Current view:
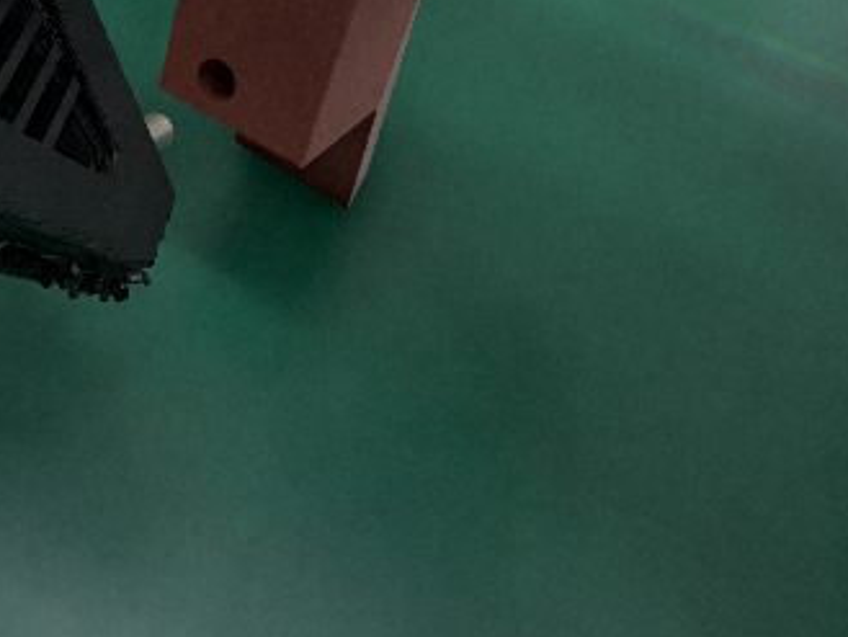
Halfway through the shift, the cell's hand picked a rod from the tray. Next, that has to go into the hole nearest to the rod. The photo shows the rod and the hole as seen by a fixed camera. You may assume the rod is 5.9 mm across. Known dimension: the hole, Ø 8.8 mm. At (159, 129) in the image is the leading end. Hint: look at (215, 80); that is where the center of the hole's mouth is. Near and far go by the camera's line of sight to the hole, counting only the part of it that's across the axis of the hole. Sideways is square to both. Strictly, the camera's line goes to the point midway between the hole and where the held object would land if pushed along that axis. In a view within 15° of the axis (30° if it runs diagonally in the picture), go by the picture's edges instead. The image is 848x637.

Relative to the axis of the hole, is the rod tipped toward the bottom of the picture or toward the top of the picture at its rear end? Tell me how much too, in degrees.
Can't tell exactly from this view: somewhere between 4.0° up and 28.0° down. A closer look or another angle would help.
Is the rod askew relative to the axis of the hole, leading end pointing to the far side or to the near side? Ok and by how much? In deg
Can't tell exactly from this view: somewhere between 0.0° and 32.0° to the far side. I'd look again from closer, or from another side.
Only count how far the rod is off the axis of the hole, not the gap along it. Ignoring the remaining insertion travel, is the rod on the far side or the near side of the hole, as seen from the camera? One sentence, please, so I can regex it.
It is on the near side.
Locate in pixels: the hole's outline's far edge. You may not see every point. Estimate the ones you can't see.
(200, 89)
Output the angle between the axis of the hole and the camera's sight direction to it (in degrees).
38.2°
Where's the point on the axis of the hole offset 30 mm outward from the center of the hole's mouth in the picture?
(116, 134)
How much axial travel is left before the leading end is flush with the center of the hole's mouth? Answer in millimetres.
28.9 mm
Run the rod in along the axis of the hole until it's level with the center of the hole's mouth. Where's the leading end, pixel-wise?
(251, 76)
